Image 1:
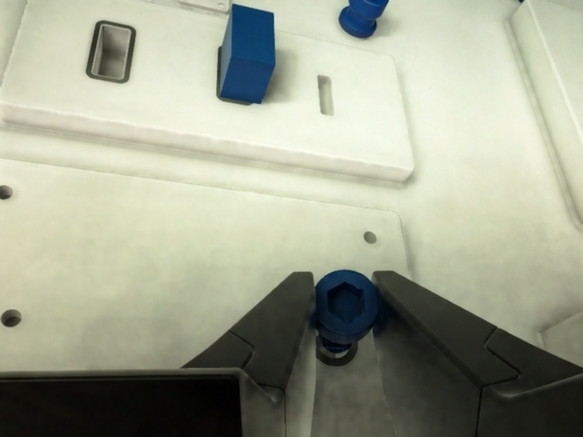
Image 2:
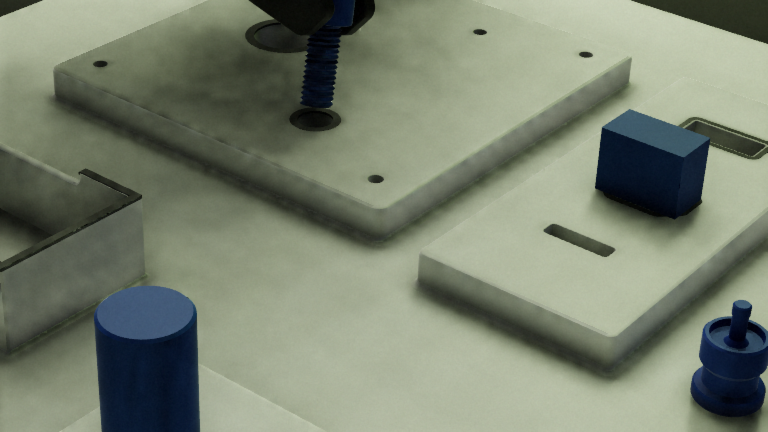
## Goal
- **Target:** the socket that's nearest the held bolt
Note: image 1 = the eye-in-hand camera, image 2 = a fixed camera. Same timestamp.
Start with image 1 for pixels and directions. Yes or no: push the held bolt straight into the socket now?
No. Swing the held bolt's rear end 17.5° to the right and 7.6° toward the top of the picture, pivoting on its leading end. Shift the held bolt 0.5 mm to the right. Then slide it straight in.
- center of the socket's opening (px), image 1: (333, 339)
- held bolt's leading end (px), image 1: (336, 335)
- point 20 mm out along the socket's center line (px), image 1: (367, 307)
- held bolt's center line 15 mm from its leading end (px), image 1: (340, 319)
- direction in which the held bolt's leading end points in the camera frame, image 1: [0.01, 0.41, 0.91]
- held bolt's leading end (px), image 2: (316, 105)
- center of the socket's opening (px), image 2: (315, 119)
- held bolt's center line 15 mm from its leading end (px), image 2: (323, 44)
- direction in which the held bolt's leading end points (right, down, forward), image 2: [-0.13, 0.97, 0.21]
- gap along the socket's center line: 3.5 mm
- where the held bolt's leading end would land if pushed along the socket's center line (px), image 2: (315, 118)
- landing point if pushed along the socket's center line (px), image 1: (331, 340)
